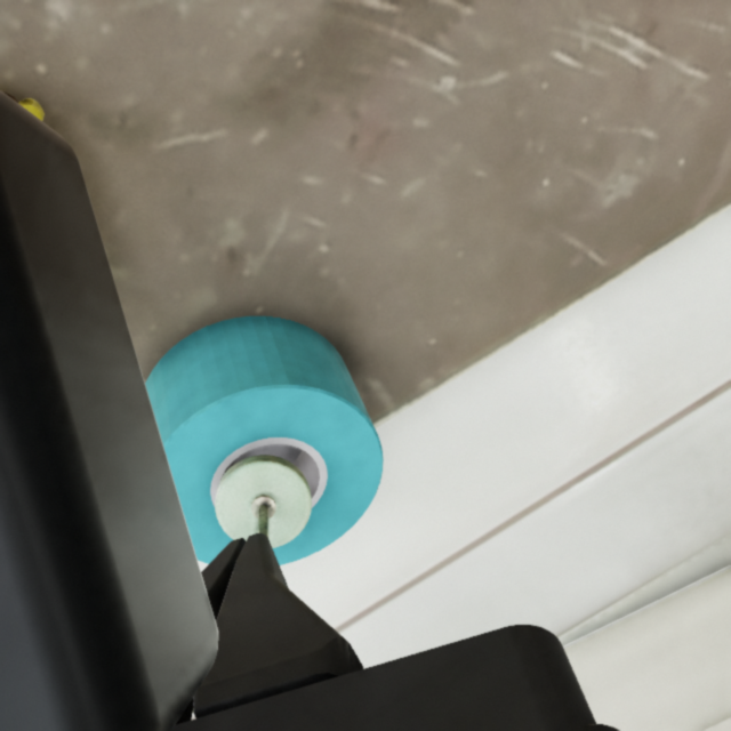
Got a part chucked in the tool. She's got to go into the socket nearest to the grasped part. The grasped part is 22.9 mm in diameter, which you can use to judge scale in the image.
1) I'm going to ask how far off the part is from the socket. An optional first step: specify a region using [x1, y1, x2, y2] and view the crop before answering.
[140, 370, 380, 610]
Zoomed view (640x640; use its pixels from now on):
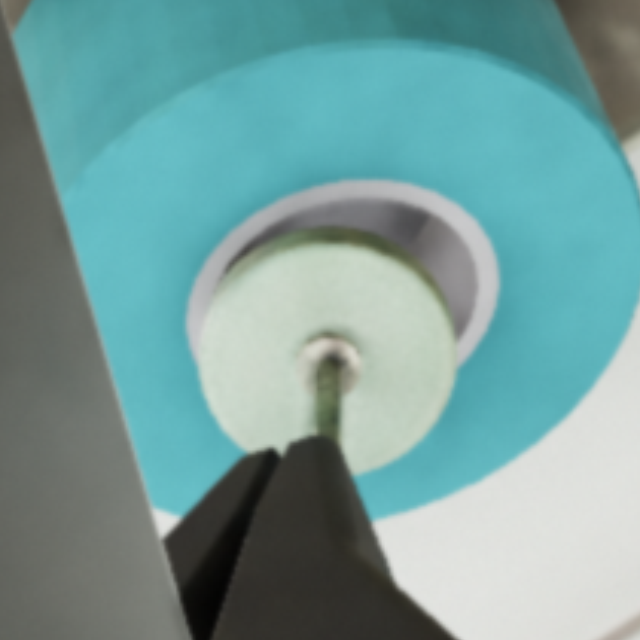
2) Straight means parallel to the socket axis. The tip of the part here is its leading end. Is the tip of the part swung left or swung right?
It's swung right.
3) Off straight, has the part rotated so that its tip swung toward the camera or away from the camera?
Away from the camera
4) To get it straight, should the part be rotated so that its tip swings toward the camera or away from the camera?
Toward the camera
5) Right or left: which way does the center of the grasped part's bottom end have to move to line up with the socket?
Right
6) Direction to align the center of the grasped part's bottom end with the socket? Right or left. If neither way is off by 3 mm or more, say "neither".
neither
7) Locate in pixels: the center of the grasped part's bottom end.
(328, 342)
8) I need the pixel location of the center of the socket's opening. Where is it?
(345, 305)
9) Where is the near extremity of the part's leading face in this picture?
(301, 225)
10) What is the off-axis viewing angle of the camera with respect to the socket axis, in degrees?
42 degrees
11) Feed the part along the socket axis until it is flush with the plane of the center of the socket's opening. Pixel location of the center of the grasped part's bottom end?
(320, 309)
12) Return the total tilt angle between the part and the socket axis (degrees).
21 degrees
